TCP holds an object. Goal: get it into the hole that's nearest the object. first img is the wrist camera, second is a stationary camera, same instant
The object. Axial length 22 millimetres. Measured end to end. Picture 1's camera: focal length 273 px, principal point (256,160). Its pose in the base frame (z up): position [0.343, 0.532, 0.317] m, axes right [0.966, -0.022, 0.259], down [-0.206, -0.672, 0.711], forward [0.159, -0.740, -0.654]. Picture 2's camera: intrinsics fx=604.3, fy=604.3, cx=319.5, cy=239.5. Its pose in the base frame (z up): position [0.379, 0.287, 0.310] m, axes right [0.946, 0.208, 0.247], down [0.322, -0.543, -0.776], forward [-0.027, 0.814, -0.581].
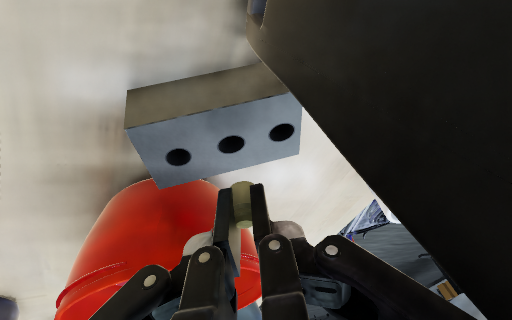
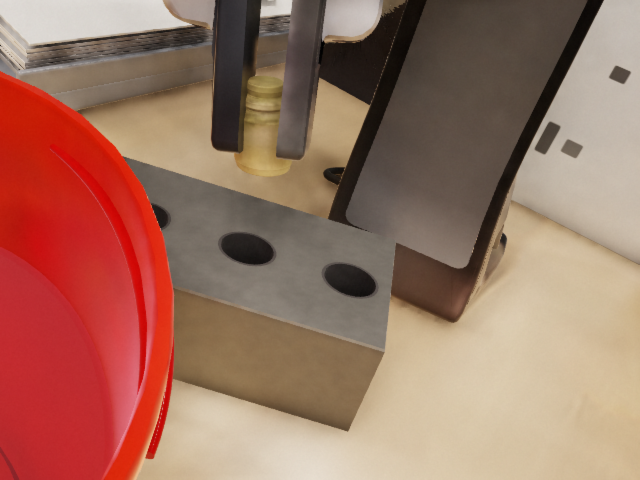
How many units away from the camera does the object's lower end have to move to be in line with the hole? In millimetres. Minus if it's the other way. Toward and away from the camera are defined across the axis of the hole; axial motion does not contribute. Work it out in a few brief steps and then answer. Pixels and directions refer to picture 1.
Picture 1: leading end at (242,187), hole at (231,144)
Picture 2: leading end at (263,166), hole at (247,248)
Let g be the gap along the axis, d the offset away from picture 1's camera, and s the offset to the right in picture 1
s ≈ -0.6 mm
In picture 1 it looks 22.7 mm out along the axis: 0.7 g + 0.71 d = 22.7
In picture 2 it looks 21.0 mm out along the axis: 0.79 g - 0.62 d - 0.04 s = 21.0
Solving: g = 29.1 mm, d = 3.3 mm
So: -3.3

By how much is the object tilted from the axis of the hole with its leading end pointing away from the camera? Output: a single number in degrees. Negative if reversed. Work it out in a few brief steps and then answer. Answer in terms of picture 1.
If it were straight, the object would be seen about 54° from end-on
It's seen about 52° from end-on
Its tail end leans 54 - 52 = 2° towards the camera, so its leading end points away from the camera
So: 2

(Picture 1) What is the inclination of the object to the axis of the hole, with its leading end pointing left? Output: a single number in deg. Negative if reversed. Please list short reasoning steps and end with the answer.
Leading end at (242,187)
20 mm back along its center line: (244,221)
If it were straight, that would be at (252,220)
The difference has a component of 7.4 px left
At about 2.15 px/mm, that's 7.4 / 2.15 = 3.4 mm
Its tail end leans asin(3.4 / 20) = 10° that way, so its leading end points right
So: -10
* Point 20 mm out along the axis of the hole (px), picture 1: (238,170)
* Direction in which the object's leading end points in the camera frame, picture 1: [-0.08, -0.72, 0.69]
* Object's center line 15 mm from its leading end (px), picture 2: (265,109)
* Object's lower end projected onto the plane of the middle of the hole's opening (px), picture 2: (243,254)
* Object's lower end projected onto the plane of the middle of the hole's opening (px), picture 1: (231,148)

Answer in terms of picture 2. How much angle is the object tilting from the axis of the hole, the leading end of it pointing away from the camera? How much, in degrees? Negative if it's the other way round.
-3

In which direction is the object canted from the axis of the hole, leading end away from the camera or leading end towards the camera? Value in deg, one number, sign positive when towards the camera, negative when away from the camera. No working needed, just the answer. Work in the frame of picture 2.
3
